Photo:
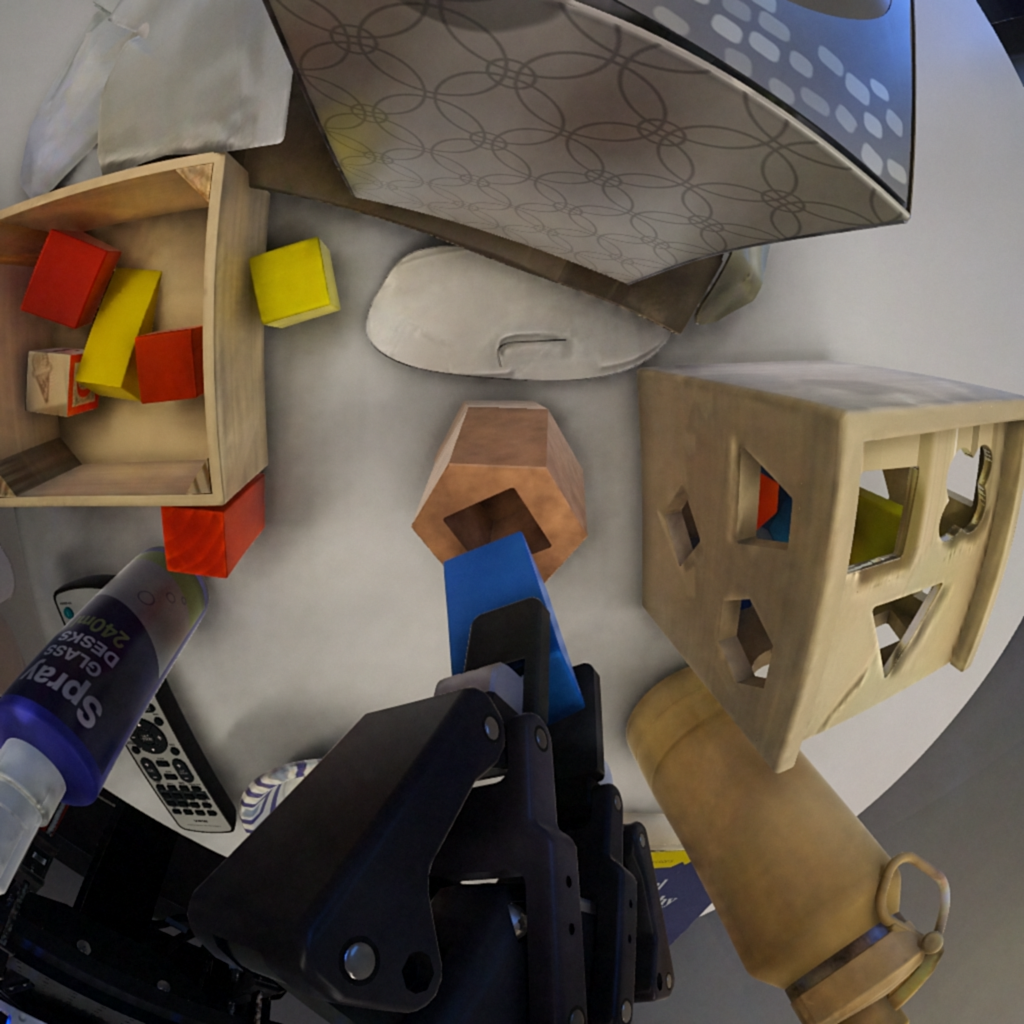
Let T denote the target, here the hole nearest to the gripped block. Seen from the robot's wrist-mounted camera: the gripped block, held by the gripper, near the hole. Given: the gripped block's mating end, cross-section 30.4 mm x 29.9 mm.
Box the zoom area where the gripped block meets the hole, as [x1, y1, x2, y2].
[370, 390, 720, 740]
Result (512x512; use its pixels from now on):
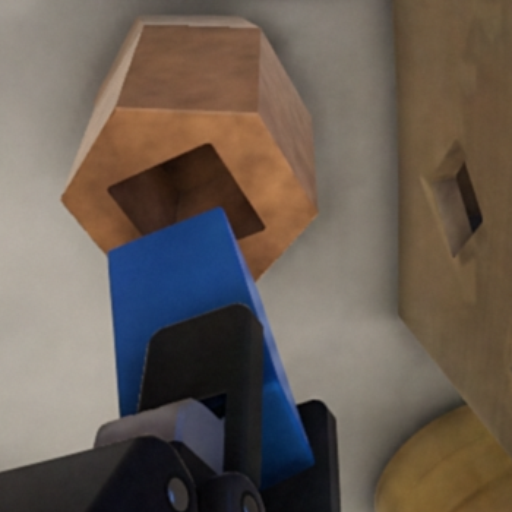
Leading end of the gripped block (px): (184, 272)
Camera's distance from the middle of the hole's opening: 19.2 cm
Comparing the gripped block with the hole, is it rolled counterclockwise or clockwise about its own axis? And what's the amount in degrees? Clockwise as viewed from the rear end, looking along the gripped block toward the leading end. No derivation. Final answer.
Clockwise, 10 degrees
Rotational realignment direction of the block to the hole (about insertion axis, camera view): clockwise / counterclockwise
counterclockwise
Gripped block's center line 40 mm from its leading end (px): (207, 385)
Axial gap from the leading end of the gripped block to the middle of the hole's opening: 15.7 mm
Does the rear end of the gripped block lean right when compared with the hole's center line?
Yes
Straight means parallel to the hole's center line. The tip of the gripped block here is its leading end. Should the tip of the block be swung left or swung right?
It should be swung right.
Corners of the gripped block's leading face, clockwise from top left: (104, 249), (221, 203), (259, 292), (152, 332)
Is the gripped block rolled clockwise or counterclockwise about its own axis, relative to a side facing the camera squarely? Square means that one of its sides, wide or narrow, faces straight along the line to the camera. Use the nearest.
Counterclockwise
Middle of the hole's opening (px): (187, 208)
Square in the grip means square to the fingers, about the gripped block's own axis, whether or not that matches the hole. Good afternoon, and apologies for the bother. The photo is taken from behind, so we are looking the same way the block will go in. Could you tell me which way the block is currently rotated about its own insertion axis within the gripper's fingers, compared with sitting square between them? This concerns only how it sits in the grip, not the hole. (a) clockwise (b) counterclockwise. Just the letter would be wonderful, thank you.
a
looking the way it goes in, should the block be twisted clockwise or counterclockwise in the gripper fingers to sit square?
counterclockwise
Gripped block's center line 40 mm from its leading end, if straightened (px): (166, 401)
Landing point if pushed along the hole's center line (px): (190, 231)
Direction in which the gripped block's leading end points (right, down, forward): [-0.14, -0.49, 0.86]
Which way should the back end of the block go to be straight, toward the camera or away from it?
Away from the camera, by 9°.
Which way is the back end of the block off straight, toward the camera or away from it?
Toward the camera, by 9°.
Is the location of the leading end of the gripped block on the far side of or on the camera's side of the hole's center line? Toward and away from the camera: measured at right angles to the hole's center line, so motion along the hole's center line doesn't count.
Far side
